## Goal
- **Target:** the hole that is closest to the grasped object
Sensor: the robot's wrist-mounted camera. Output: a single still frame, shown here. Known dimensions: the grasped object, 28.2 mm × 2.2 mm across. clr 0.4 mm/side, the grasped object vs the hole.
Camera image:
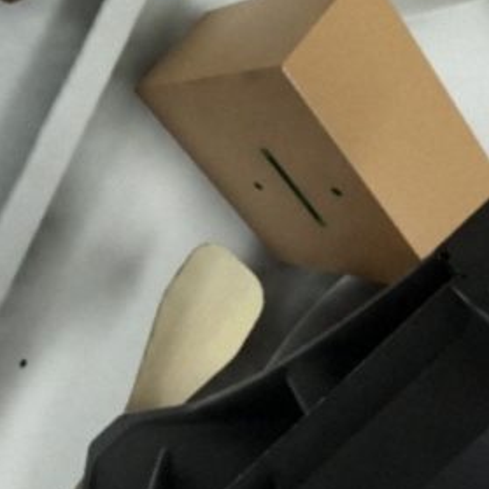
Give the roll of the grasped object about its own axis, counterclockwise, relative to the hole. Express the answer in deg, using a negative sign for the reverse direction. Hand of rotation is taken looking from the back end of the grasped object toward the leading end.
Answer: 11

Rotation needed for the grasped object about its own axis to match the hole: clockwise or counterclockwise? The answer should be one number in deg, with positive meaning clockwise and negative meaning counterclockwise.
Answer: 11

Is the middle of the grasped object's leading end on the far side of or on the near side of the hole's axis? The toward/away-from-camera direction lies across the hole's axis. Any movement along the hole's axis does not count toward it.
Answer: Near side

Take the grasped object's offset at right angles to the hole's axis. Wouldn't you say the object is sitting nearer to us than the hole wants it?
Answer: Yes

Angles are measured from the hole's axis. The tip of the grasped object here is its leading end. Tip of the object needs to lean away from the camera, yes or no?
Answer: No

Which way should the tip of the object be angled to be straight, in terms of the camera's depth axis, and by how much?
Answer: Toward the camera, 6°

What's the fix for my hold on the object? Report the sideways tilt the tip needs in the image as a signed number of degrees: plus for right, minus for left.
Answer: 4°

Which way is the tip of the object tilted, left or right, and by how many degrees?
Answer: Left, 4 degrees
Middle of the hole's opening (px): (294,188)
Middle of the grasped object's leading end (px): (239,261)
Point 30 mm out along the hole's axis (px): (241,261)
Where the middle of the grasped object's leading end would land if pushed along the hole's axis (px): (295,185)
